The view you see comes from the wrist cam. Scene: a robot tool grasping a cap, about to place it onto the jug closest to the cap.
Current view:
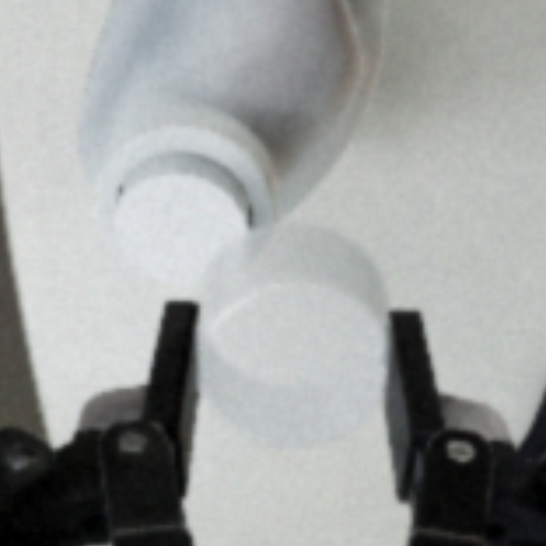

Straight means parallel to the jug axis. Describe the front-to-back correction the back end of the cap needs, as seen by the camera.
Leaning away from the camera
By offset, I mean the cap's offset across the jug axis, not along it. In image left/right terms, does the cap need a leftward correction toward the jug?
Yes
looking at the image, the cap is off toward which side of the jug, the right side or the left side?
the right side
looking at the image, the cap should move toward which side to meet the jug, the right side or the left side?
the left side
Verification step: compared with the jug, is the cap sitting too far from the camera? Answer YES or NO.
NO
